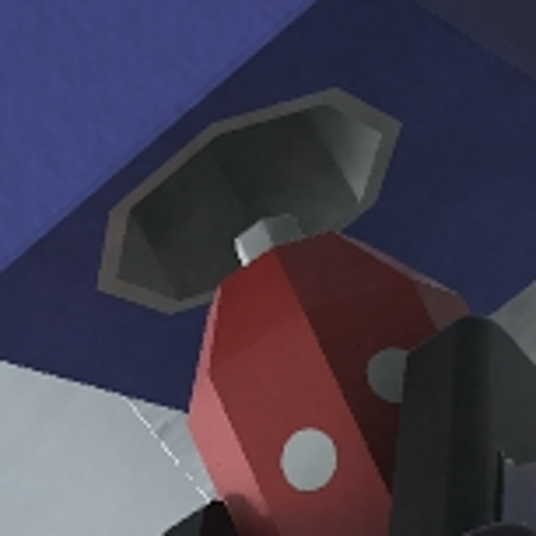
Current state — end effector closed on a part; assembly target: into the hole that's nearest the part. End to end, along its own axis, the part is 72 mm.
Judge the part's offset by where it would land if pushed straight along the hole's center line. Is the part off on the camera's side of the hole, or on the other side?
the camera's side
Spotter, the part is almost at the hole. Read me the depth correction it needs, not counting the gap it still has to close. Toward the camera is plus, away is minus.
-2.9 mm
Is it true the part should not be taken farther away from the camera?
No
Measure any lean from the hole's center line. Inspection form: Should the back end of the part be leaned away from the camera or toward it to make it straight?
The back end should be leaned 5° toward the camera.
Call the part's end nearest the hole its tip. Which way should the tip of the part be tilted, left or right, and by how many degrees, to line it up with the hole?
Left, 4 degrees
